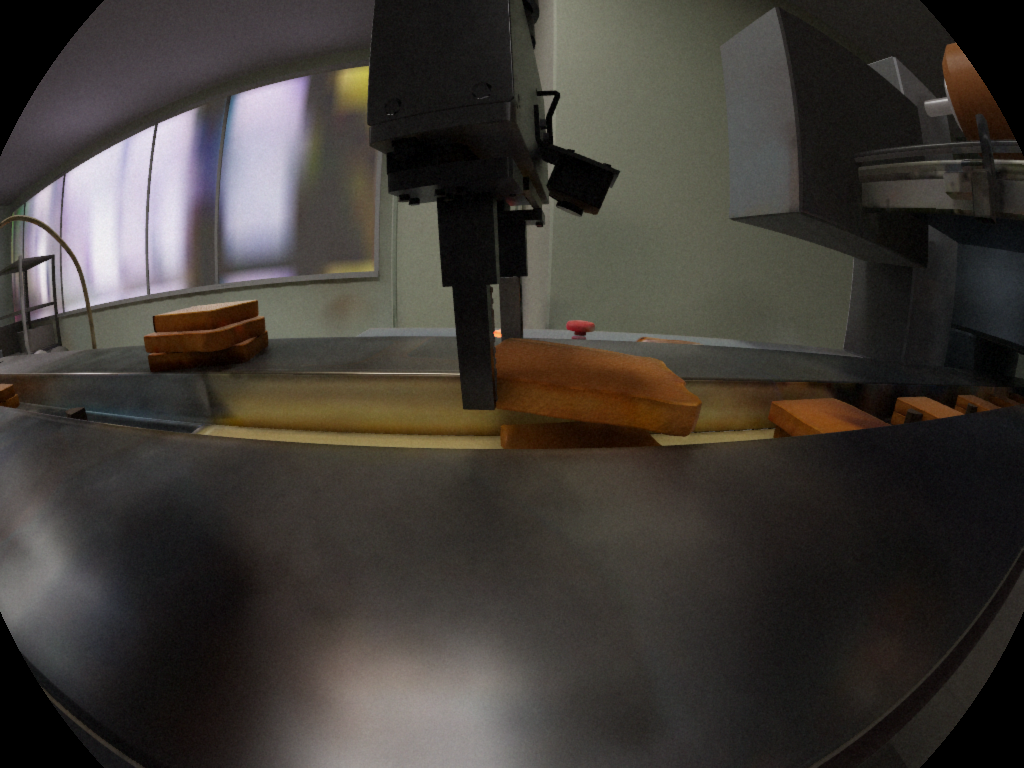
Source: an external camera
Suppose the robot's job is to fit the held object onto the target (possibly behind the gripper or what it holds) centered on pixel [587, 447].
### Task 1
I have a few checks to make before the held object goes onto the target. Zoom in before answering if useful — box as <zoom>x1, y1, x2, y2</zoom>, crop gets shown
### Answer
<zoom>400, 250, 750, 600</zoom>
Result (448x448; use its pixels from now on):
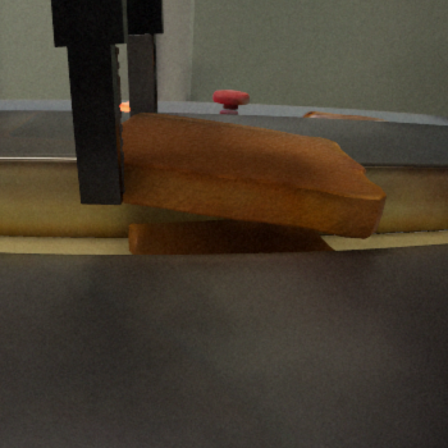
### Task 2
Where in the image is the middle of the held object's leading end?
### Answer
(234, 181)
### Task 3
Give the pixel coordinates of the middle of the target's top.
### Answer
(240, 252)
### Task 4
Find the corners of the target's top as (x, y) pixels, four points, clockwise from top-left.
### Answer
(125, 219), (302, 215), (377, 288), (143, 306)
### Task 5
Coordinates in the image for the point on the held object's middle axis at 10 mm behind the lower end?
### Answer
(239, 155)
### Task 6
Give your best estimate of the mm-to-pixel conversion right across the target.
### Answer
2.6
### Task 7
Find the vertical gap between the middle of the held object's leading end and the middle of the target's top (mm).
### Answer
28.3 mm
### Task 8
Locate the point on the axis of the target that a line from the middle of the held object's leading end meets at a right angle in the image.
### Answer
(248, 181)
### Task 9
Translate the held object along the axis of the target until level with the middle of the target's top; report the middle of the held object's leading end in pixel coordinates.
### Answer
(227, 252)
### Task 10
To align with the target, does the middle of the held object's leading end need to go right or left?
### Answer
Right
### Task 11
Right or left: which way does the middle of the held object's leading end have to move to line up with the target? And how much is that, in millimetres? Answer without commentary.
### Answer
Right, 4.8 mm
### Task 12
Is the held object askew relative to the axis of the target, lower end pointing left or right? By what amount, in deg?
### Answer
Left, 4°
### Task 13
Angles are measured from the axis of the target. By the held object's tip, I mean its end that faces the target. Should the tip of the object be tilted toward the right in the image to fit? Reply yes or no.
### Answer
yes
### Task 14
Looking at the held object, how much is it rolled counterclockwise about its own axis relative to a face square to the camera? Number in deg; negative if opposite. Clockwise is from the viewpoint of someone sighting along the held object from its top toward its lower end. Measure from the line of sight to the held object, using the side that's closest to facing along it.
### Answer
1
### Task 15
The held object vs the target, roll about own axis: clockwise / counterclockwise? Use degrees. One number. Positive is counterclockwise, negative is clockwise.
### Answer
-18
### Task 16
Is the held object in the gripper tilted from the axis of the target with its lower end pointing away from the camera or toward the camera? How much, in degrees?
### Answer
0°
